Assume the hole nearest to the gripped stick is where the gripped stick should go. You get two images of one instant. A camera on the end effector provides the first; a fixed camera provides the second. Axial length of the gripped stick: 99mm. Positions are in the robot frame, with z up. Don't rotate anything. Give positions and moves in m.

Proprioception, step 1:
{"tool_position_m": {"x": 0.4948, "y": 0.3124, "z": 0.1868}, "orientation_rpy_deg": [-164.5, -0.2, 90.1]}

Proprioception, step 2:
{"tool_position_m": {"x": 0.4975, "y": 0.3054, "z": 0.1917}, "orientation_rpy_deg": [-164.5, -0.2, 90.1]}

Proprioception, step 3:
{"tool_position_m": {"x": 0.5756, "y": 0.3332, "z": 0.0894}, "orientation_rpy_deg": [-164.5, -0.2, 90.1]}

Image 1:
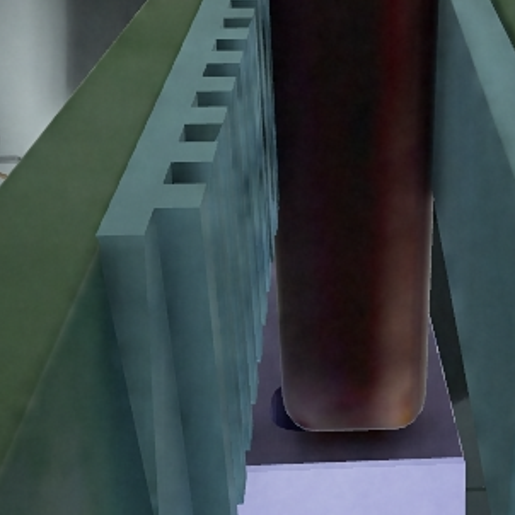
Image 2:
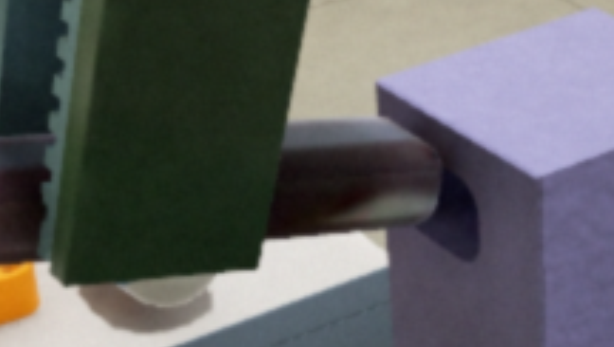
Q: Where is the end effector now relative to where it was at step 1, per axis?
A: {"x": 0.0808, "y": 0.0208, "z": -0.0974}
